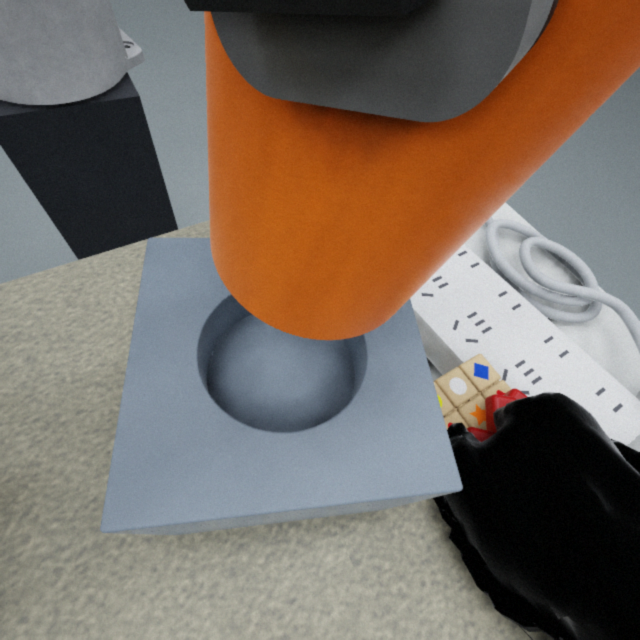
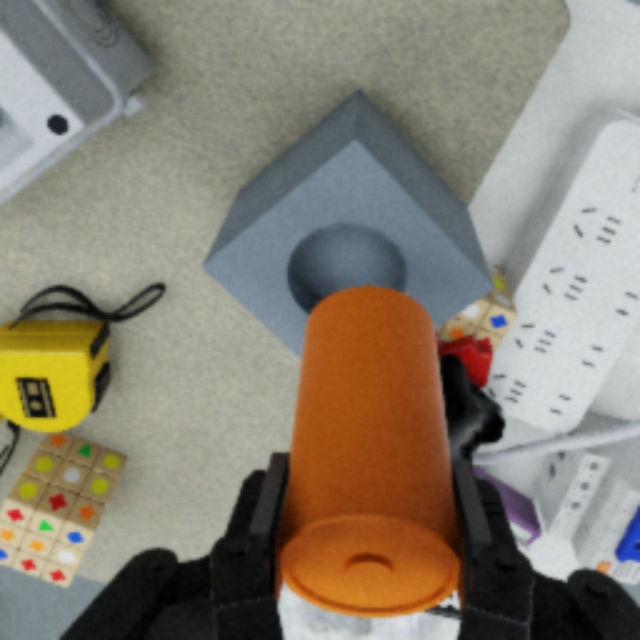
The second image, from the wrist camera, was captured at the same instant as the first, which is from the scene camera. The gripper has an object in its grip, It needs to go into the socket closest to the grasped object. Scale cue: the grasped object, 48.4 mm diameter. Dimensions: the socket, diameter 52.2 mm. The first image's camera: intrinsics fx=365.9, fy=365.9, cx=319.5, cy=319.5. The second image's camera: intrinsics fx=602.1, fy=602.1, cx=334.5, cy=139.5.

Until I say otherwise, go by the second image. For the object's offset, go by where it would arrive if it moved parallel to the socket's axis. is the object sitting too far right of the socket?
yes
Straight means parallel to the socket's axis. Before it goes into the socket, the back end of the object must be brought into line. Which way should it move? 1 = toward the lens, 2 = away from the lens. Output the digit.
1
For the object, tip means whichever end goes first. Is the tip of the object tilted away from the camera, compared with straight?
No
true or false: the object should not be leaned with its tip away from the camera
false
